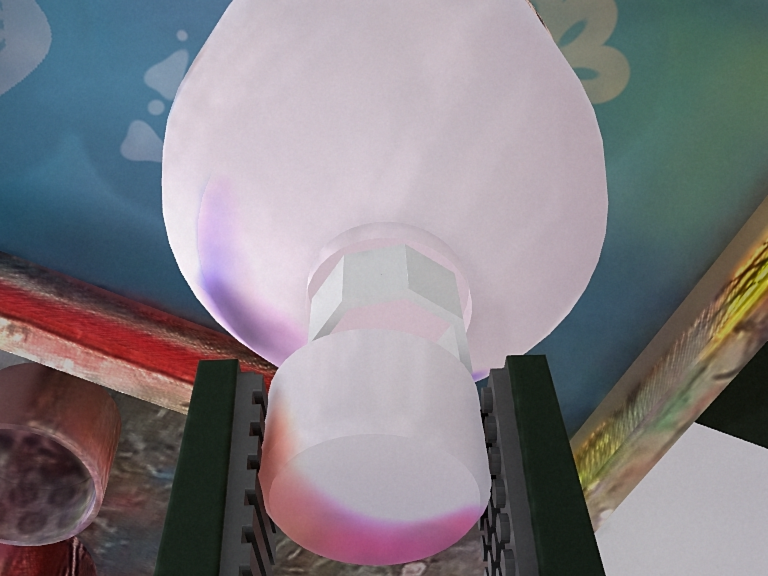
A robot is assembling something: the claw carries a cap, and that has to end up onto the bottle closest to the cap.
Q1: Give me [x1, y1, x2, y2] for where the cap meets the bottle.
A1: [160, 120, 560, 520]
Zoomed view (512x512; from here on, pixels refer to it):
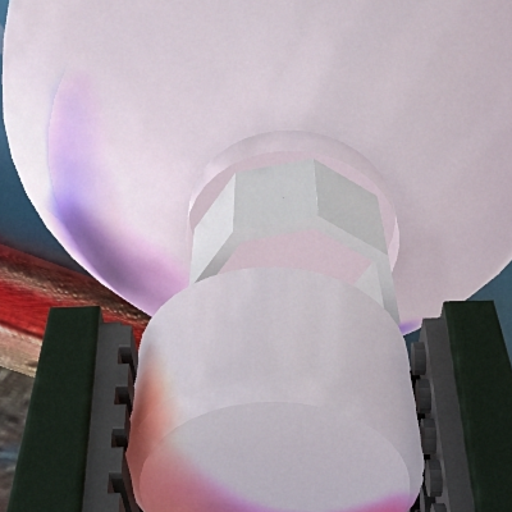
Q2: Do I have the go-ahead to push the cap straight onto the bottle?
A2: No. Swing the cap's tail end 6° toward the camera, pivoting on its leading end. Move the cap 2.5 mm right and 3.7 mm toward the camera. Then push it straight on.
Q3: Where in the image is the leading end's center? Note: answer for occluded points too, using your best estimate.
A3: (274, 366)
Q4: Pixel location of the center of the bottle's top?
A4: (296, 307)
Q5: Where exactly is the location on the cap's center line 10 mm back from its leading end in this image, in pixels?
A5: (275, 441)
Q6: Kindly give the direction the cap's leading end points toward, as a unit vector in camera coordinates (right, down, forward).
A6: [-0.03, -0.60, 0.80]
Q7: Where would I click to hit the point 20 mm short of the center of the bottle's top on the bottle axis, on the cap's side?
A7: (302, 439)
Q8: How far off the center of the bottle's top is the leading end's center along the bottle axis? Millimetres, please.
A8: 5.2 mm
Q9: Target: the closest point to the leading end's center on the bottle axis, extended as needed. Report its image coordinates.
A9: (297, 337)
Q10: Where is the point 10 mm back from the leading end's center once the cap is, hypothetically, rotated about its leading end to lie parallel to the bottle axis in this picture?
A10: (275, 433)
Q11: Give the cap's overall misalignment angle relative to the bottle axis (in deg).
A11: 6°
